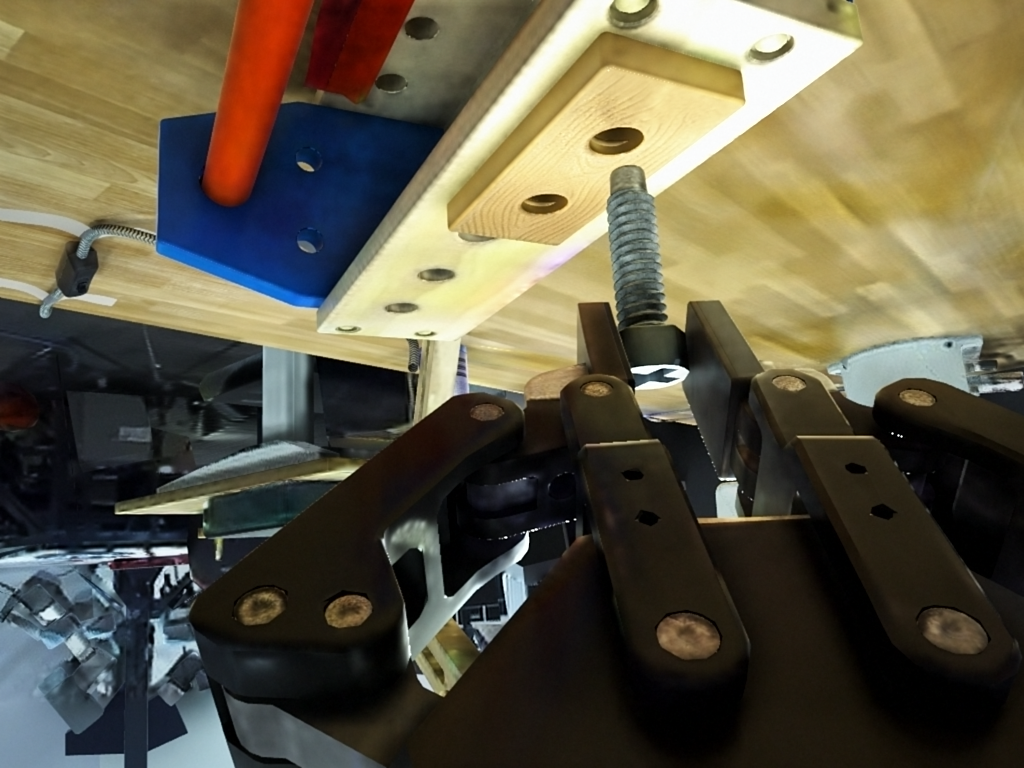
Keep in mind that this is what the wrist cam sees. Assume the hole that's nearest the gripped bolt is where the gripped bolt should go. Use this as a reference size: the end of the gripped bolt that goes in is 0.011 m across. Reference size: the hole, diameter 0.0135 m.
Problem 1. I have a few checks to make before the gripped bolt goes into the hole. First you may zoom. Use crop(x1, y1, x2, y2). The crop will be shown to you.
crop(460, 30, 750, 320)
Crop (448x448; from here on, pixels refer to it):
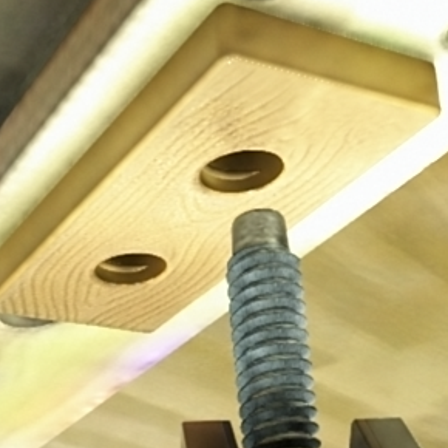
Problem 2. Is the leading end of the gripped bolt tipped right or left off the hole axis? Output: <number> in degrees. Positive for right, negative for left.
0
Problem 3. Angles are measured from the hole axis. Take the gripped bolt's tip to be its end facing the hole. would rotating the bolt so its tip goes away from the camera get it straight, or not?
no
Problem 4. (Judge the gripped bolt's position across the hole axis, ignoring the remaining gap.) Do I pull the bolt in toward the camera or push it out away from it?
Push it out away from the camera, 6 mm.
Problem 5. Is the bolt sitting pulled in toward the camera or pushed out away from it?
Pulled in toward the camera, 6 mm.
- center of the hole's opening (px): x=241, y=173
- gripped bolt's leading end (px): x=257, y=220
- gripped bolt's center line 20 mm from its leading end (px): x=270, y=339
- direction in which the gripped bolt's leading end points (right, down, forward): [-0.05, -0.96, 0.27]
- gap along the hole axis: 0.011 m
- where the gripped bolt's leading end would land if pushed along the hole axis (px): x=250, y=153
